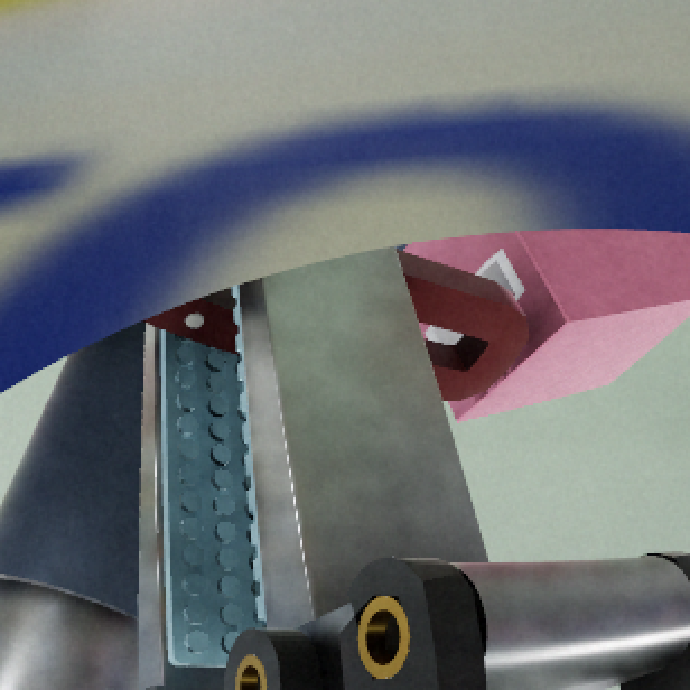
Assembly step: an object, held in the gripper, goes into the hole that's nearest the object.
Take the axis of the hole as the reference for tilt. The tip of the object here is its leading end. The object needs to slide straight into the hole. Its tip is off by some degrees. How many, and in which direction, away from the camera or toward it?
2 degrees, toward the camera.
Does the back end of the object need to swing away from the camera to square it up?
No
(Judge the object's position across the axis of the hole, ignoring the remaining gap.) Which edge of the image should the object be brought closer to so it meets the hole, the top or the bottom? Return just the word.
top
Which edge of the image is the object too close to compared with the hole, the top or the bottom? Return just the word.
bottom
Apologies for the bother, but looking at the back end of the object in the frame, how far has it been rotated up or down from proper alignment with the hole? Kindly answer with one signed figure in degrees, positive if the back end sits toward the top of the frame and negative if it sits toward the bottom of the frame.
+18°
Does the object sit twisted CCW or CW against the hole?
It sits twisted 15° CCW.
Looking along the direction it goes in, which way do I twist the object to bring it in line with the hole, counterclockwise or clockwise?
Twist it 15° clockwise.
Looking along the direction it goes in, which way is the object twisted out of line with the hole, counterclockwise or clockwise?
It's twisted 15° counterclockwise out of line.
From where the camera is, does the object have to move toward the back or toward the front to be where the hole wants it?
back
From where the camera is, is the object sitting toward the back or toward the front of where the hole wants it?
front
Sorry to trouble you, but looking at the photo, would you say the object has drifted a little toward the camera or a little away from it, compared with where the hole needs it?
toward
